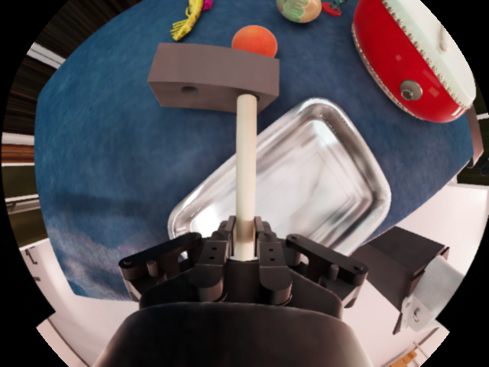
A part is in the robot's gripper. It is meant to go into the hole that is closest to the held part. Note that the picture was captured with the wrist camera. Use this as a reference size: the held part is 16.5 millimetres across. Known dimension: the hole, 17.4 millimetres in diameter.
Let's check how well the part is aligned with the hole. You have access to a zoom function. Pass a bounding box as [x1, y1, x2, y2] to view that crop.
[200, 60, 300, 160]
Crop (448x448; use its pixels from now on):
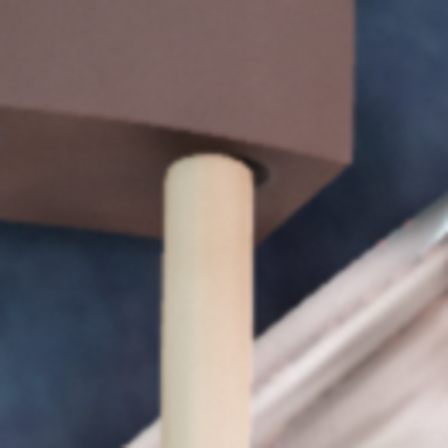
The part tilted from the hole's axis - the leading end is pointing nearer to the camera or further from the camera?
nearer
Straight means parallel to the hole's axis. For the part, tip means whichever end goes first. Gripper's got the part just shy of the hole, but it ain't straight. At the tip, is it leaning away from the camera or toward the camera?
Toward
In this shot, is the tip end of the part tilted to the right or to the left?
It's tilted to the left.
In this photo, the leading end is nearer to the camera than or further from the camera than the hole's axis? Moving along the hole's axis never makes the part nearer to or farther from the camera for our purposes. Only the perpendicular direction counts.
nearer
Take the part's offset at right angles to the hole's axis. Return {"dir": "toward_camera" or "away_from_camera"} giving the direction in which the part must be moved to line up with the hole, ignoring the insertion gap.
{"dir": "away_from_camera"}
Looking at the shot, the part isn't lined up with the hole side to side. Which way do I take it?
Right
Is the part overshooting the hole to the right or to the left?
left
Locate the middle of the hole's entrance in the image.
[226, 173]
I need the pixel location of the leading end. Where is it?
[209, 162]
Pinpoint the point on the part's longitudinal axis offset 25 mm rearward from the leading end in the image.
[207, 287]
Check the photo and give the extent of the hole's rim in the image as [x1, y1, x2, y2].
[183, 154, 269, 189]
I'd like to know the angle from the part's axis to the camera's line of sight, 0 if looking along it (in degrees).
70°
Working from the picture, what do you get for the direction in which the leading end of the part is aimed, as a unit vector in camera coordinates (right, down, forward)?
[0.01, -0.99, -0.16]
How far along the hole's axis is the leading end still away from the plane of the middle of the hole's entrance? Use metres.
0.0023 m
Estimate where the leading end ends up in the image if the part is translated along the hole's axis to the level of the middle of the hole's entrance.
[210, 152]
